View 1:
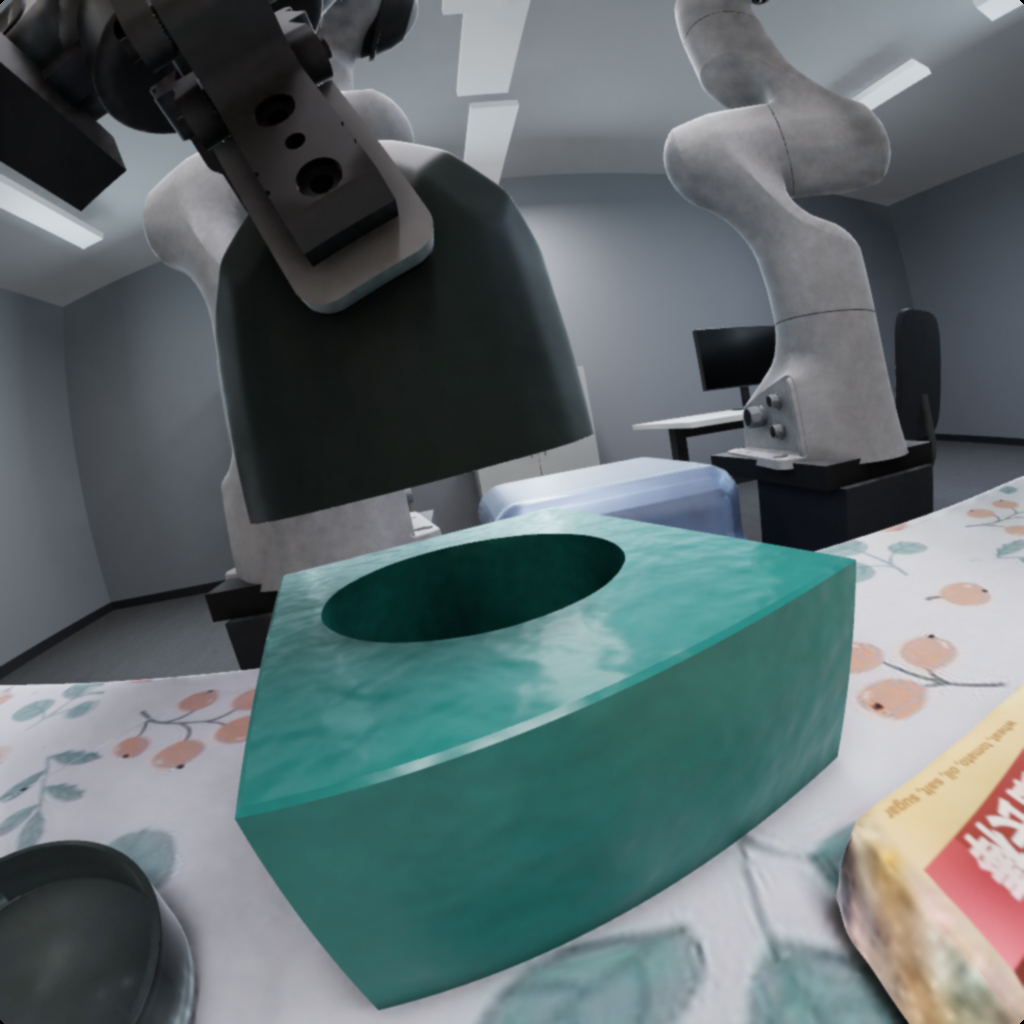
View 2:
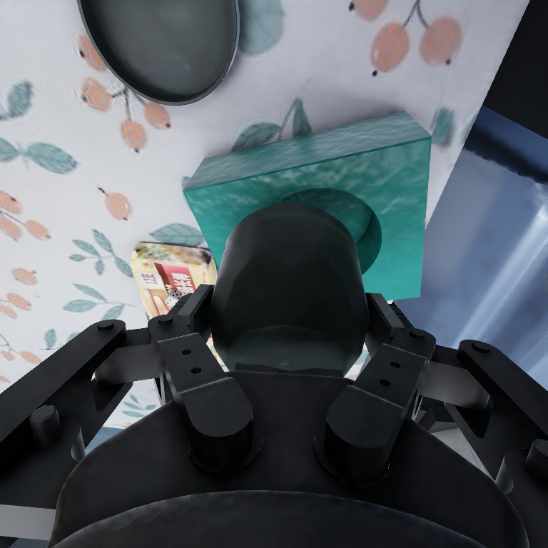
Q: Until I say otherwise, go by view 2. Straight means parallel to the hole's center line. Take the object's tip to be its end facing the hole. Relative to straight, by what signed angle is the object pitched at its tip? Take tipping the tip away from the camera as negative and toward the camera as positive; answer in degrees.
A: -3.0°

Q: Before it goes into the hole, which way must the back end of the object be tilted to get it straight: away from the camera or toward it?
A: The back end must be tilted 3.0° away from the camera.

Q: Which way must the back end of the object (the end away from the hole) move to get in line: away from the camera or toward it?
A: Away from the camera

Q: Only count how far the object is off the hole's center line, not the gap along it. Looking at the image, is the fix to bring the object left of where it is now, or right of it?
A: The fix is to bring it right.

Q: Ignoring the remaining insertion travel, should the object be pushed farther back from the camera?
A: Yes.

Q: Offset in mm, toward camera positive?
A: 8 mm

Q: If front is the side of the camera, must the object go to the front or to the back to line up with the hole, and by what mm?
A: To the back, 8 mm.
